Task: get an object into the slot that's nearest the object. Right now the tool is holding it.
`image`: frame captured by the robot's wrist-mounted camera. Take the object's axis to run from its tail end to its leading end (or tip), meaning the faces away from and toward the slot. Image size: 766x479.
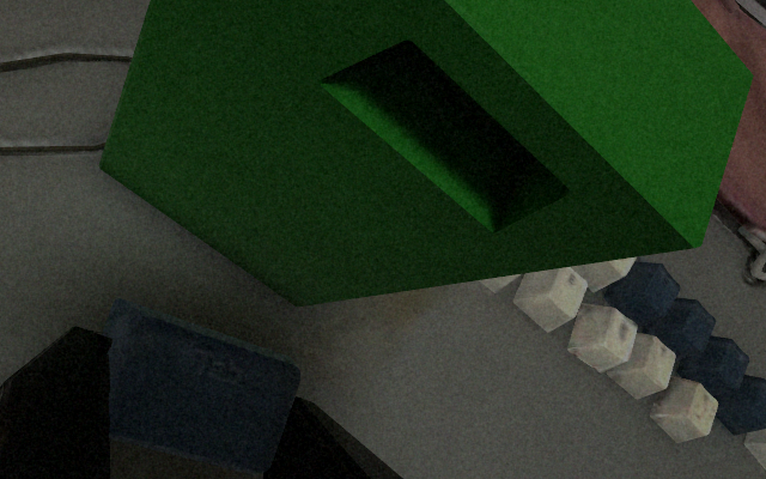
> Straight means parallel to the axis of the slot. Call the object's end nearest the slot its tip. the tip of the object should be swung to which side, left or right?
right
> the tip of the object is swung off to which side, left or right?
left
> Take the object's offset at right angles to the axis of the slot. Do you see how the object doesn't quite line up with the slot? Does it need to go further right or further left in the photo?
It needs to go further right.
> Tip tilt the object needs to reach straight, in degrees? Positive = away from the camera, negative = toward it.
+14°
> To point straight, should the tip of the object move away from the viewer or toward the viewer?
away
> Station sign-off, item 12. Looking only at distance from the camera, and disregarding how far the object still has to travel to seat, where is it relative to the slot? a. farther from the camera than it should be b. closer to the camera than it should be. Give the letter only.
a
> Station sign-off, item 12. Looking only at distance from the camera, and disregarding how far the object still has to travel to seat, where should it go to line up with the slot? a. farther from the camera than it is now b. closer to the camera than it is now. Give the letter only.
b
